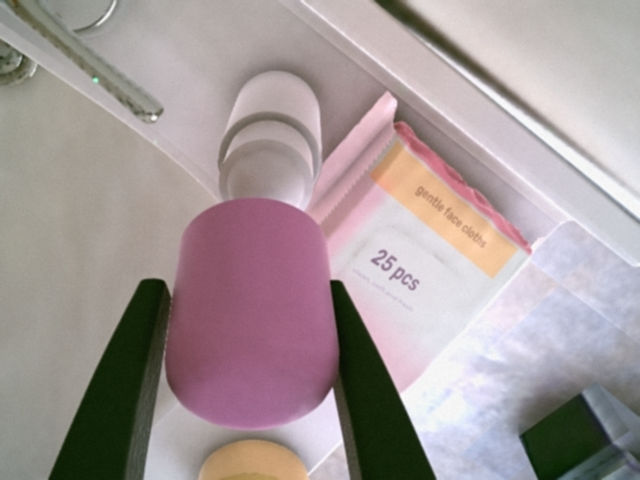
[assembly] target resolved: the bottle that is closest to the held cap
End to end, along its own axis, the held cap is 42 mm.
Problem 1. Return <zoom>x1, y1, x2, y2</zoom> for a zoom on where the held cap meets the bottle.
<zoom>110, 70, 420, 380</zoom>
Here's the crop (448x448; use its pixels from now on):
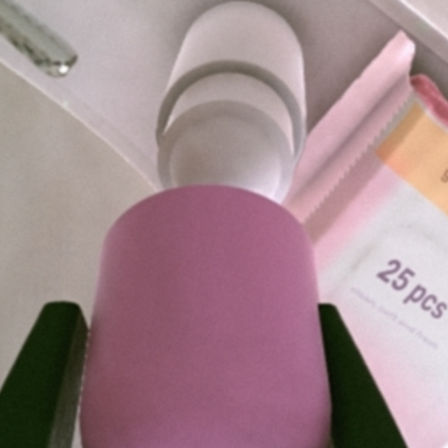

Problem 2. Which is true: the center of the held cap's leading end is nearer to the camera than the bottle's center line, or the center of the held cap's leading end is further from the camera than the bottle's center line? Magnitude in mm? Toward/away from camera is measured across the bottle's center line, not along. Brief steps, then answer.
Leading end at (208, 267), bottle at (222, 185)
Gap along the axis ≈ 38.0 mm
Pushed straight on, it lands at (221, 185)
Its miss has a component of 0.8 px further from the camera
Scale that way ≈ 4.4 px/mm
Offset = 0.8 / 4.4 = 0.2 mm
=> Further, 0.2 mm

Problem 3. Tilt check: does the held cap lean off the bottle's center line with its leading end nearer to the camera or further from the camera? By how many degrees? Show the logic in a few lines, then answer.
If it were straight, the held cap would be seen about 27° from end-on
It's seen about 43° from end-on
Its tail end leans 43 - 27 = 16° further from the camera, so its leading end points nearer to the camera
=> Nearer, 16°

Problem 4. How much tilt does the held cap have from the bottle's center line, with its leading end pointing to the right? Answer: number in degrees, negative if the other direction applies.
-6

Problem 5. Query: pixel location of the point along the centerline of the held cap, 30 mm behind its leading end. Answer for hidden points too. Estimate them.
(207, 408)

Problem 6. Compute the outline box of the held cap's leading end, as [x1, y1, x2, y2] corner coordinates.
[99, 183, 315, 339]

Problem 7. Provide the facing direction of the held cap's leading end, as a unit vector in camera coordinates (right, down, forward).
[-0.07, -0.67, 0.74]

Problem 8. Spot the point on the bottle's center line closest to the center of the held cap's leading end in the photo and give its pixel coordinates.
(210, 266)

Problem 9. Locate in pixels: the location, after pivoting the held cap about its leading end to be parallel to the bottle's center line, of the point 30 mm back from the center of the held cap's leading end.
(193, 364)
